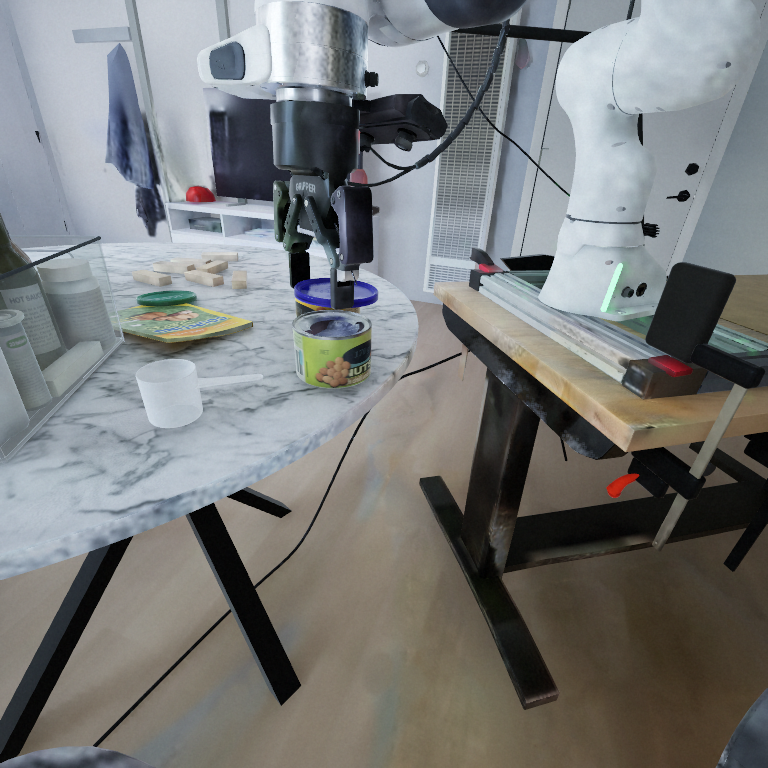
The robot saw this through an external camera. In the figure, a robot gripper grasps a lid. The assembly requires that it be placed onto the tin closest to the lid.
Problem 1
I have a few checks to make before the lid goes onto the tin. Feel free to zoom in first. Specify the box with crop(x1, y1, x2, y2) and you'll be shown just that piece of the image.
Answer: crop(250, 220, 410, 380)
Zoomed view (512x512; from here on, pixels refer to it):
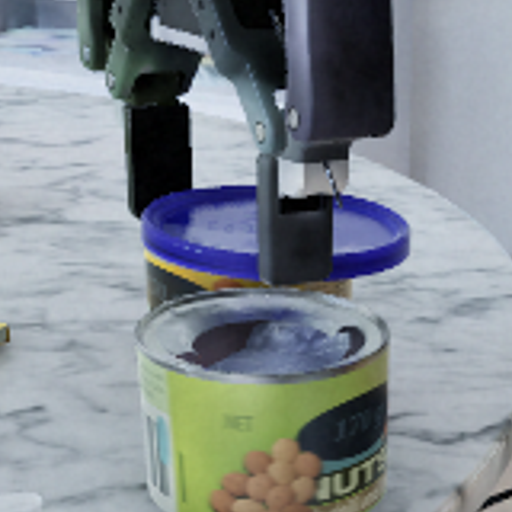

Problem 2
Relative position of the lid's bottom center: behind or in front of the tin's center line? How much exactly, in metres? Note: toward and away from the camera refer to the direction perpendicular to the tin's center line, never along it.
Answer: Can't tell exactly from this view: probably between 0.0030 m in front and 0.0110 m behind. A closer look or another angle would help.

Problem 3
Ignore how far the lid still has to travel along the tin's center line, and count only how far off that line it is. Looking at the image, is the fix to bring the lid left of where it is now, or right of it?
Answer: The fix is to bring it left.

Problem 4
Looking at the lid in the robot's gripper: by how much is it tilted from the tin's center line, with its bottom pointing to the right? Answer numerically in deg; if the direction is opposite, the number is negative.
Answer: -2

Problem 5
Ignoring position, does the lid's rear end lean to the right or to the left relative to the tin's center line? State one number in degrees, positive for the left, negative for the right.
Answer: -2
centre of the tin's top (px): (263, 327)
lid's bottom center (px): (277, 241)
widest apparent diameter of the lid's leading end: 269 px
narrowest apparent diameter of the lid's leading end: 76 px
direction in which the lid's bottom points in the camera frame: [-0.08, 0.88, 0.47]
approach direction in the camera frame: [-0.04, 0.88, 0.48]
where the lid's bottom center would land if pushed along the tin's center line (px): (278, 327)
